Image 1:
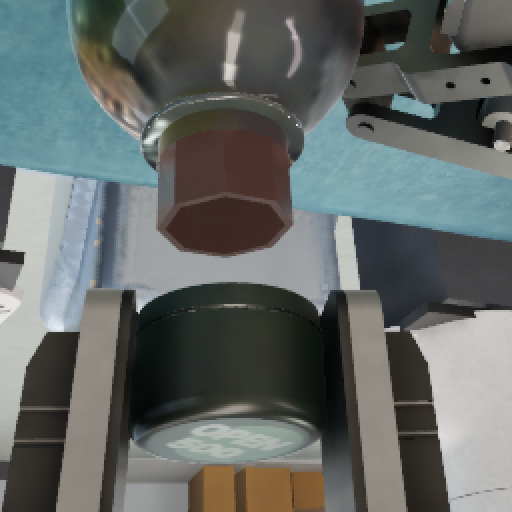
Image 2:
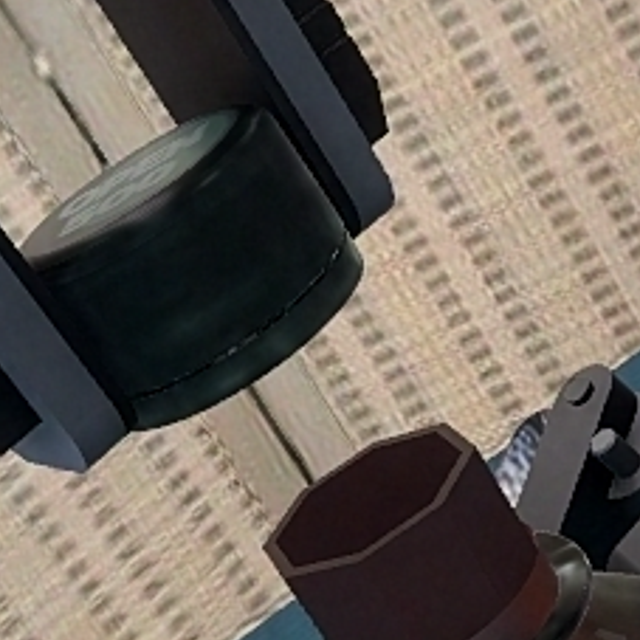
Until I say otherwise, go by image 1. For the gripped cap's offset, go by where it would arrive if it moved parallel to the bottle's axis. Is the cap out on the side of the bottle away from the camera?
No
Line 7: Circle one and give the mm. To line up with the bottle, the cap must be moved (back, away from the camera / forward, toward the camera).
Back, away from the camera, 5.3 mm
